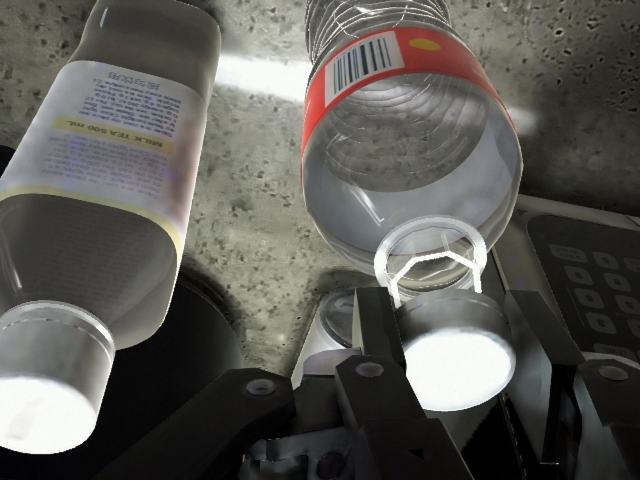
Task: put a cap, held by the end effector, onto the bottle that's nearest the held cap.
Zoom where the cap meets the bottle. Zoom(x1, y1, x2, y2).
zoom(350, 160, 560, 370)
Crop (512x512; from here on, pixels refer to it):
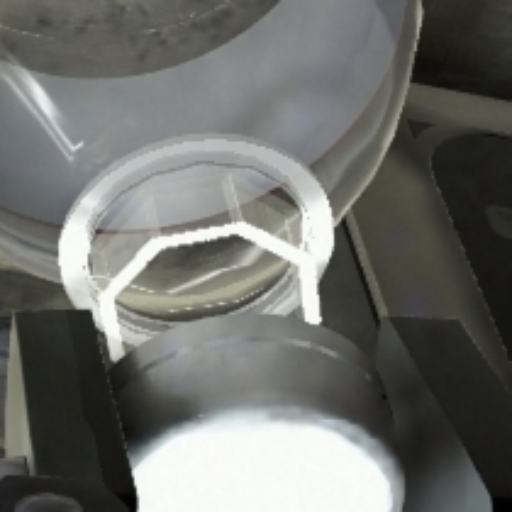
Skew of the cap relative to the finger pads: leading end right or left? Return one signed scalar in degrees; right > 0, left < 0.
-1
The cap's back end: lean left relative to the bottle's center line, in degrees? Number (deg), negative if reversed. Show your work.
Leading end at (231, 424)
10 mm back along its center line: (248, 505)
If it were straight, that would be at (251, 506)
The difference has a component of 2.6 px left
At about 11.49 px/mm, that's 2.6 / 11.49 = 0.2 mm
Its back end leans asin(0.2 / 10) = 1° that way, so its leading end points right
Answer: 1
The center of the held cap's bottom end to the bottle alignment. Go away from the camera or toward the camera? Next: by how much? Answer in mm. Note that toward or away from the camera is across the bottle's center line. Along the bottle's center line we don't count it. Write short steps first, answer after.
Leading end at (231, 424), bottle at (211, 310)
Gap along the axis ≈ 17.8 mm
Pushed straight on, it lands at (201, 296)
Its miss has a component of 15.9 px toward the camera
Scale that way ≈ 7.33 px/mm
Offset = 15.9 / 7.33 = 2.2 mm
Answer: 2.2 mm away
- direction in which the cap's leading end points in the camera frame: [-0.01, -0.61, 0.79]
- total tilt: 1°
